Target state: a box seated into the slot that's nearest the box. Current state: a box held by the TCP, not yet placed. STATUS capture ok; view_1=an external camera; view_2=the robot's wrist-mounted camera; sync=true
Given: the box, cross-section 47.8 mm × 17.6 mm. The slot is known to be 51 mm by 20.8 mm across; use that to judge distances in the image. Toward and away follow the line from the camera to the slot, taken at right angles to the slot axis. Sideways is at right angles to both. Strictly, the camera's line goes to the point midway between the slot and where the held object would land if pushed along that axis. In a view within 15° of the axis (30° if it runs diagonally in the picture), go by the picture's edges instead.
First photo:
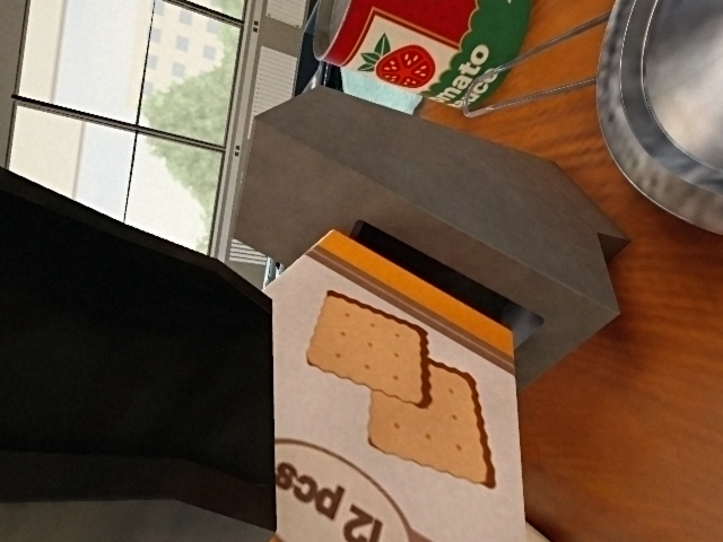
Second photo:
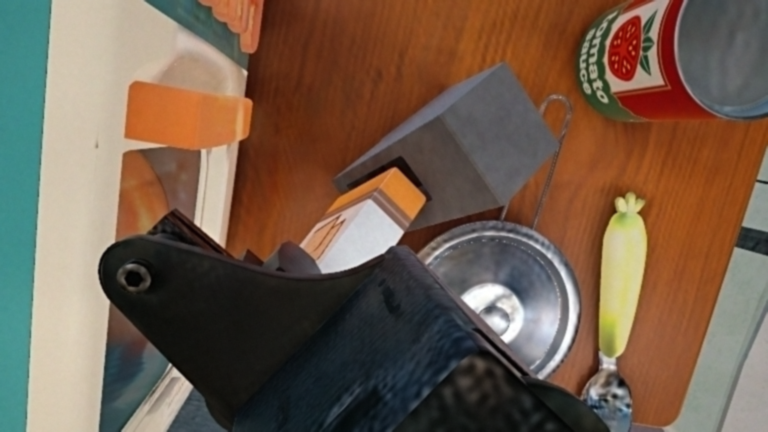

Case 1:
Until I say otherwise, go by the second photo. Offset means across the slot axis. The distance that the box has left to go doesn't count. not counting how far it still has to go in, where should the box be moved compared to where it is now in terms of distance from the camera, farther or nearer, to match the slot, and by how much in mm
farther, 5.6 mm
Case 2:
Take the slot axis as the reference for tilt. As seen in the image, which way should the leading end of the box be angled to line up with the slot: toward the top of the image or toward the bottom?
bottom
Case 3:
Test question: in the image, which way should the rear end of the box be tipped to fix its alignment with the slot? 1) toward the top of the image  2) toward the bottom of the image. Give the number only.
1
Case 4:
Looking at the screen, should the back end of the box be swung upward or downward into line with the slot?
upward
